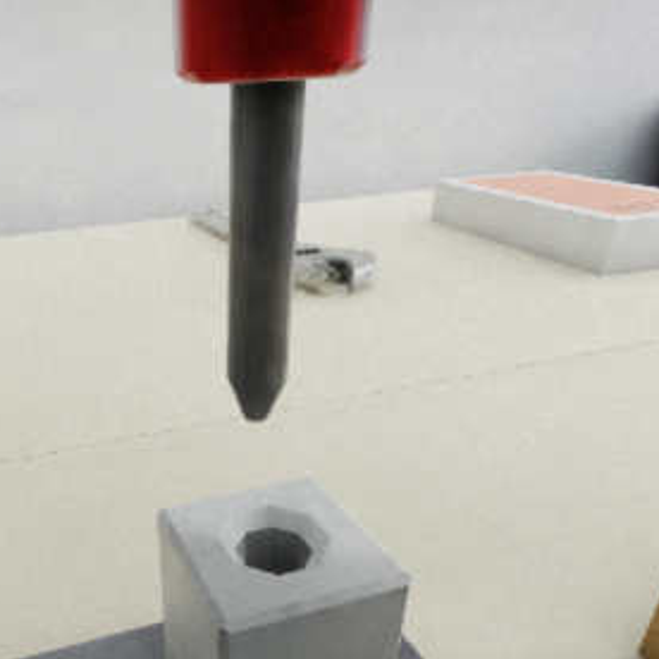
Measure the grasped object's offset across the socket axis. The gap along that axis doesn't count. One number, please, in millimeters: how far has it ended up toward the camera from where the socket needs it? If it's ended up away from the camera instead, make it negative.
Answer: +1.3 mm

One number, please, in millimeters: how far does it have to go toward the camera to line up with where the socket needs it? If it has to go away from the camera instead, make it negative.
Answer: -1.3 mm

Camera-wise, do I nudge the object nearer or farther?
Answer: farther

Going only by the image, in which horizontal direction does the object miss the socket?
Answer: Leftward

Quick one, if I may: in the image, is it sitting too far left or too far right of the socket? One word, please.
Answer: left

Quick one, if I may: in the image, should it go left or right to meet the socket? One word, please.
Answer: right
